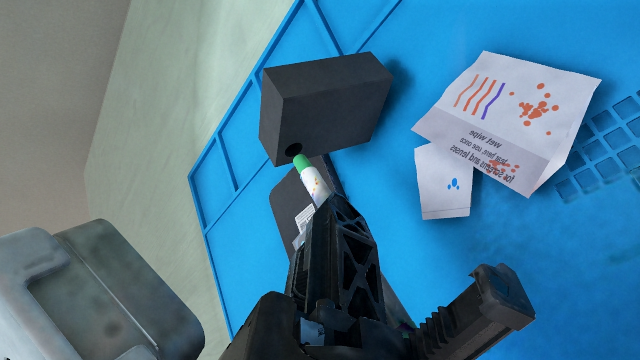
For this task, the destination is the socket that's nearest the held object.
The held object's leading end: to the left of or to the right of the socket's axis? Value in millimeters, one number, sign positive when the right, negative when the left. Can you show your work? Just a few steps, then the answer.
Leading end at [298, 158], socket at [293, 149]
Gap along the axis ≈ 9.1 mm
Pushed straight in, it lands at [291, 146]
Its miss has a component of 0.2 px to the left
Scale that way ≈ 1.86 px/mm
Offset = 0.2 / 1.86 = 0.1 mm
Answer: -0.1
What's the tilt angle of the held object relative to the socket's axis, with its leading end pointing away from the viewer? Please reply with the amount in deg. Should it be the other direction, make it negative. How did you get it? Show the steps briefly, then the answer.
Leading end at [298, 158]
50 mm back along its center line: [342, 230]
If it were straight, that would be at [345, 235]
The difference has a component of 5.5 px toward the viewer
At about 0.84 px/mm, that's 5.5 / 0.84 = 6.5 mm
Its tail end leans asin(6.5 / 50) = 7° that way, so its leading end points away from the viewer
Answer: 7
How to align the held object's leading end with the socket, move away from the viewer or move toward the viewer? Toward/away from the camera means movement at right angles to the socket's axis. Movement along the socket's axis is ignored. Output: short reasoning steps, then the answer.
Leading end at [298, 158], socket at [293, 149]
Gap along the axis ≈ 9.1 mm
Pushed straight in, it lands at [291, 146]
Its miss has a component of 4.0 px toward the viewer
Scale that way ≈ 1.11 px/mm
Offset = 4.0 / 1.11 = 3.6 mm
Answer: Away
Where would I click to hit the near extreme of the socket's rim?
[290, 144]
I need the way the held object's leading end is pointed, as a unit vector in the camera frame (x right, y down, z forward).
[-0.42, -0.67, 0.61]
